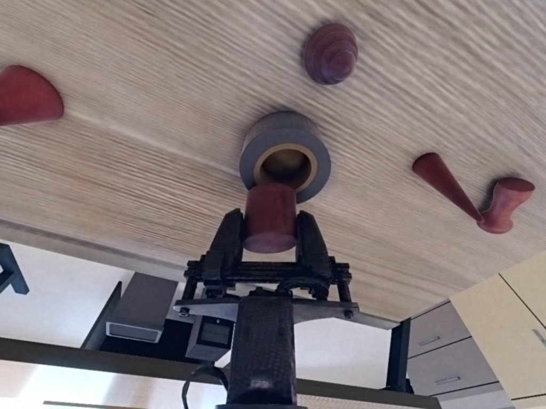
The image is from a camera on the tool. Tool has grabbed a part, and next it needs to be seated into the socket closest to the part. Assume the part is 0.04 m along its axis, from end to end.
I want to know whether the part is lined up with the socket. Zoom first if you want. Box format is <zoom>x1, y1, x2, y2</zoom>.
<zoom>230, 130, 380, 280</zoom>
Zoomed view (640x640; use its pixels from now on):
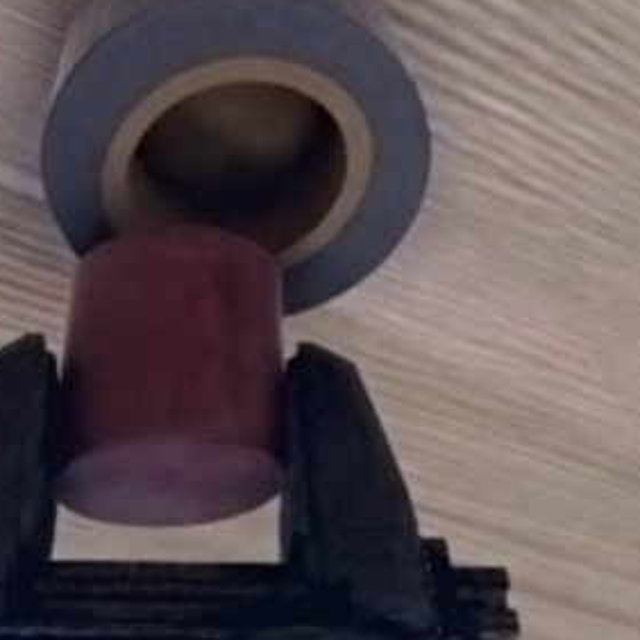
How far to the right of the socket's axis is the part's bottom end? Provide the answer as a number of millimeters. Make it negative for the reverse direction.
-11.5
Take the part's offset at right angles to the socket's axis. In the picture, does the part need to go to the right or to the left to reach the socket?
It needs to go to the right.
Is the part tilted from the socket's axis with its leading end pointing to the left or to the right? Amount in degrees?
right, 1°
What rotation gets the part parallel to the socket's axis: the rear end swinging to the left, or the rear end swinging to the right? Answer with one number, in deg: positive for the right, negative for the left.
1
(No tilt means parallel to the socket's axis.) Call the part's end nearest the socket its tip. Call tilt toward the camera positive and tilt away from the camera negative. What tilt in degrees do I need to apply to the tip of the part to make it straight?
-17°
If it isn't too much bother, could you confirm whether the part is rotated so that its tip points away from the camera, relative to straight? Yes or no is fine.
No
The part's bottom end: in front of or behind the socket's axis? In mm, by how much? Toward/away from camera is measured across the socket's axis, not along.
behind, 17.8 mm
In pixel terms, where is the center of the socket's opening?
[234, 180]
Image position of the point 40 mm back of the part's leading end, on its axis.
[168, 487]
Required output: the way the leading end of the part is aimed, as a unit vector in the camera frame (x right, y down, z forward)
[0.02, -0.85, 0.53]
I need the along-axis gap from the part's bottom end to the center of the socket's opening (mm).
8.2 mm
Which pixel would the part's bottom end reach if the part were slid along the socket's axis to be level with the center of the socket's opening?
[174, 259]
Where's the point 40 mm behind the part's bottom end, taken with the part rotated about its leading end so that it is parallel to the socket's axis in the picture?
[169, 447]
